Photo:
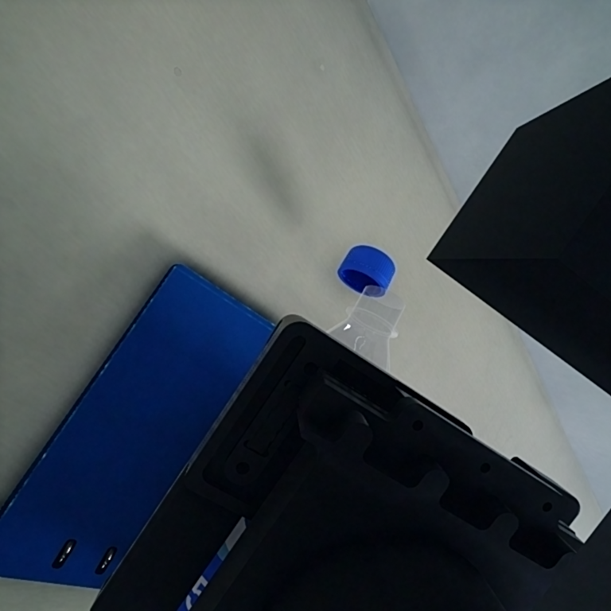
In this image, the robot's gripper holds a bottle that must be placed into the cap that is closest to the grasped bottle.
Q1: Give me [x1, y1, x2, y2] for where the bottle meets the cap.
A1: [300, 210, 460, 370]
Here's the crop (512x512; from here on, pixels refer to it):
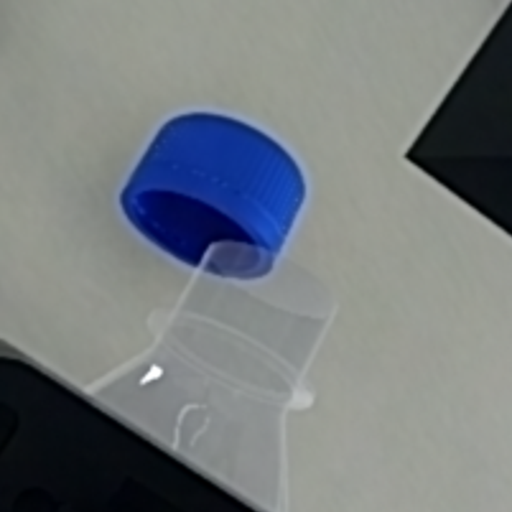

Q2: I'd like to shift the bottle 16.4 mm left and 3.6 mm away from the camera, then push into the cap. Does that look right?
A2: No. Swing the bottle's tail end 3° towards the camera, pivoting on its leading end. Then make that move, and slide it straight in.
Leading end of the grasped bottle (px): [271, 279]
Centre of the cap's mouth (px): [195, 232]
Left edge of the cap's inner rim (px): [132, 201]
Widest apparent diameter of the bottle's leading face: 142 px
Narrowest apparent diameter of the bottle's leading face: 49 px
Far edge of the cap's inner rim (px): [185, 257]
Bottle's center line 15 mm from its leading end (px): [234, 350]
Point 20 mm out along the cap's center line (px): [147, 321]
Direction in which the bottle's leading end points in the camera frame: [0.50, -0.84, 0.21]
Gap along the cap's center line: 3.4 mm
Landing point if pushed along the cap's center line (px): [279, 264]
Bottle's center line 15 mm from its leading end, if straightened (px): [236, 349]
